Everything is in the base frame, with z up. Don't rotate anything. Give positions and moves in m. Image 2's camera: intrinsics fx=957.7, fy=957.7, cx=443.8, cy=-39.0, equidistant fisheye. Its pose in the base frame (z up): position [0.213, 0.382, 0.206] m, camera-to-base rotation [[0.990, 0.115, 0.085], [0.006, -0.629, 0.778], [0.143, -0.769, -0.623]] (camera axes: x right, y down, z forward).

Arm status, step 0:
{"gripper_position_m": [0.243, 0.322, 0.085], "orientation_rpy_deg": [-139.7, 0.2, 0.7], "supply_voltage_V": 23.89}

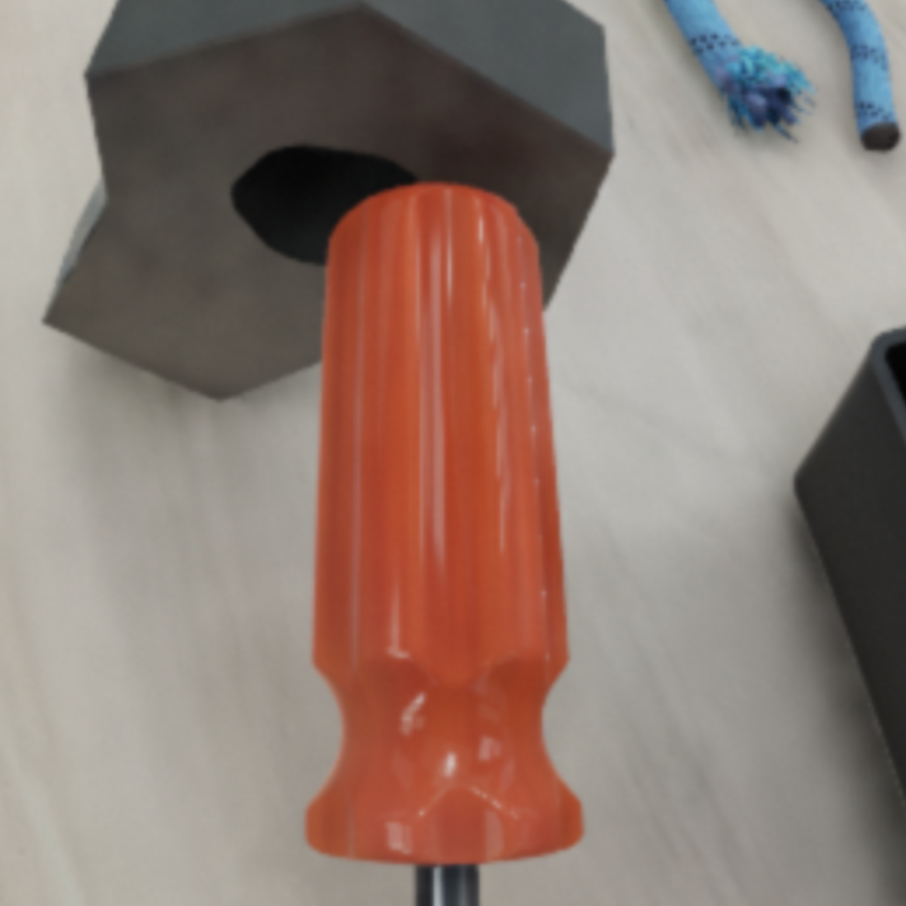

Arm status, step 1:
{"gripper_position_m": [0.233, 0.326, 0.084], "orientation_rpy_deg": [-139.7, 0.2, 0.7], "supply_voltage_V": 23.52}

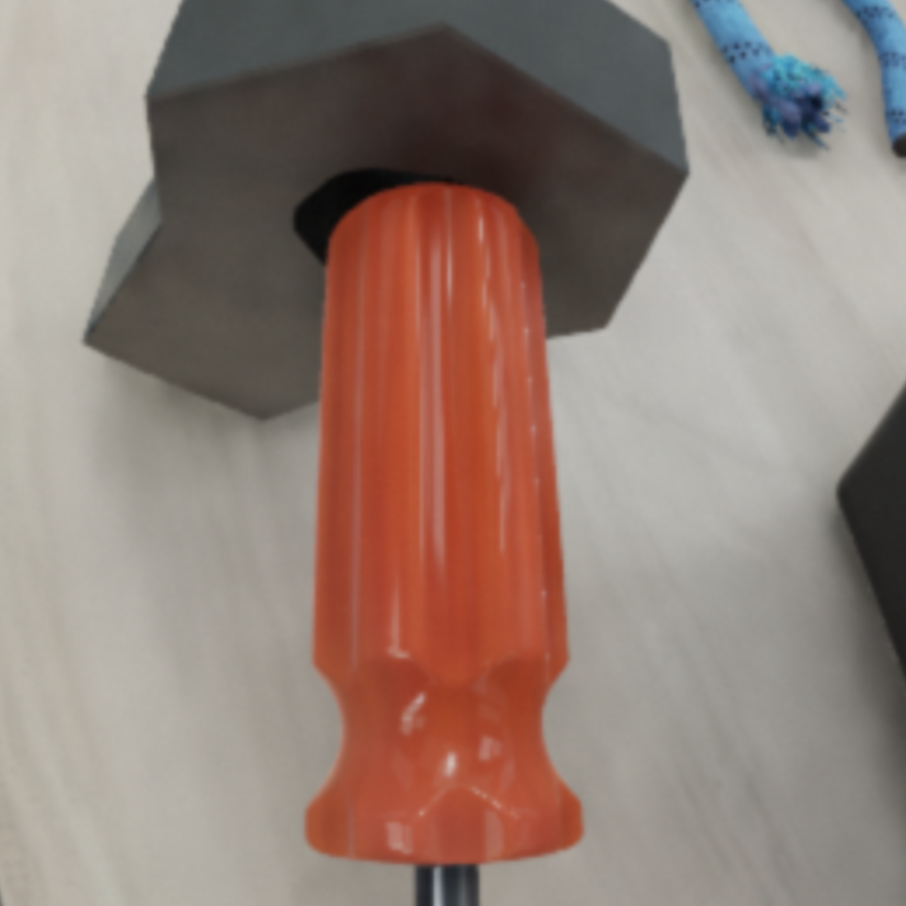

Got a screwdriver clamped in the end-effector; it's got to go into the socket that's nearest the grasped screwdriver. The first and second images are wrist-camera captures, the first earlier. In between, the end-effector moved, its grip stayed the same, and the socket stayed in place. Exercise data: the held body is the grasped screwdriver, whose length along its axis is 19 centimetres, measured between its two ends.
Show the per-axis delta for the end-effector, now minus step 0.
[-0.010, 0.004, -0.001]

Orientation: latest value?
[-139.7, 0.2, 0.7]

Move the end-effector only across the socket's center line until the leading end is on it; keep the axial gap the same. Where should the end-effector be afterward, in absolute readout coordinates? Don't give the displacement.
[0.229, 0.326, 0.074]

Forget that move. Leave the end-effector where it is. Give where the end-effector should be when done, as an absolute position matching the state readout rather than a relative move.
[0.233, 0.326, 0.084]
